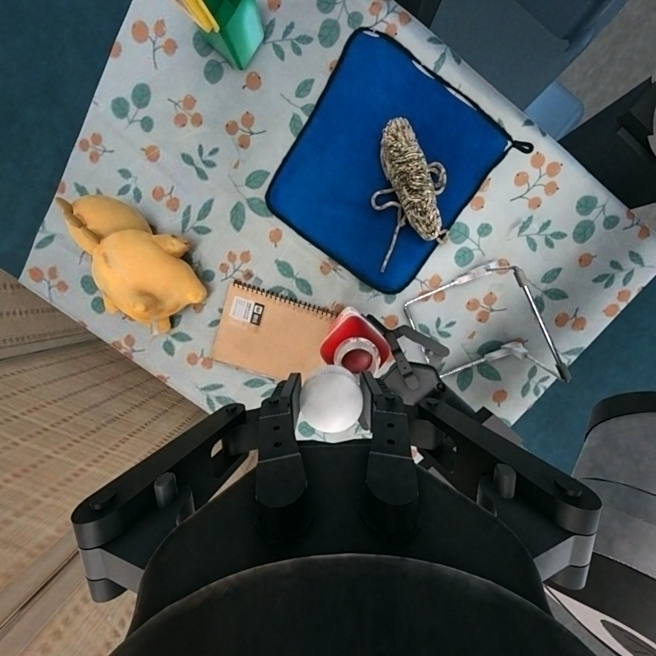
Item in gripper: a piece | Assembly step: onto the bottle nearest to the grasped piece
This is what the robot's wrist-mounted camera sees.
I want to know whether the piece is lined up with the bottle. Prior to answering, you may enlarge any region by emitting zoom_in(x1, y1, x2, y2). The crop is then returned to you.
zoom_in(270, 310, 410, 450)
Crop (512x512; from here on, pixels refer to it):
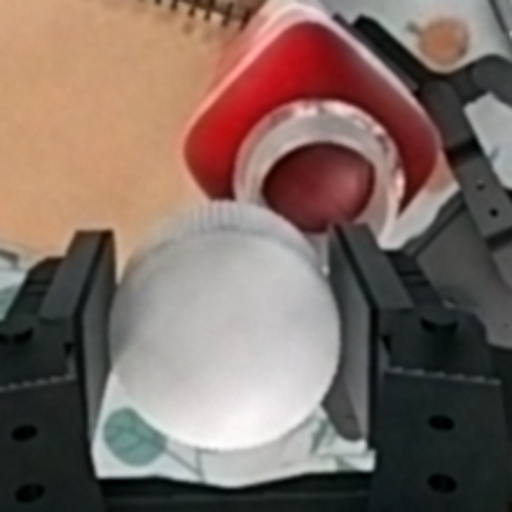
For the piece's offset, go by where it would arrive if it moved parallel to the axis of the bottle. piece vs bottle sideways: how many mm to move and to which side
21.5 mm, right
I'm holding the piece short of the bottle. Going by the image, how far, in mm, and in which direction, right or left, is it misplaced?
21.5 mm, left
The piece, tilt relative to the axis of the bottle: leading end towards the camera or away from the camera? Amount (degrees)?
away, 4 degrees
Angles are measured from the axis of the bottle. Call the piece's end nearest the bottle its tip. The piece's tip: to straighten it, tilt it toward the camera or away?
Toward, by 4°.
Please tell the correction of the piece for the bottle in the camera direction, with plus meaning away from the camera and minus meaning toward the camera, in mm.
-8.9 mm
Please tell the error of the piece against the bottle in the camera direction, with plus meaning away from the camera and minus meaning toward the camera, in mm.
+8.9 mm
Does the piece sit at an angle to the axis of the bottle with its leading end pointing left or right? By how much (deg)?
left, 3 degrees
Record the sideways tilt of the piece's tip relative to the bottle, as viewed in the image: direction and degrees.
Left, 3°
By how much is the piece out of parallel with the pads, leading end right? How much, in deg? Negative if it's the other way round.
0
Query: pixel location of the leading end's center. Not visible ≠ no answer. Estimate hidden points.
(223, 305)
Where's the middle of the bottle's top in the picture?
(322, 205)
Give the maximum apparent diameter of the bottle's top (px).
150 px
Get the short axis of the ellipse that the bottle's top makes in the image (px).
142 px
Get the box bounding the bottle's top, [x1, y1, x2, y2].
[249, 133, 397, 275]
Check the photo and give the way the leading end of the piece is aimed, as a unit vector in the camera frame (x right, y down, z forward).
[0.00, -0.10, 1.00]
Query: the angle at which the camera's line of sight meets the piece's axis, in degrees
21 degrees
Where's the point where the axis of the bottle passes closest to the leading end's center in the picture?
(334, 256)
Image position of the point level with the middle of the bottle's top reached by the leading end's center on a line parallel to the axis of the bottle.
(228, 247)
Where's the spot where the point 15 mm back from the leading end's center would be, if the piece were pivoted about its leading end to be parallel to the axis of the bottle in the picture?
(219, 343)
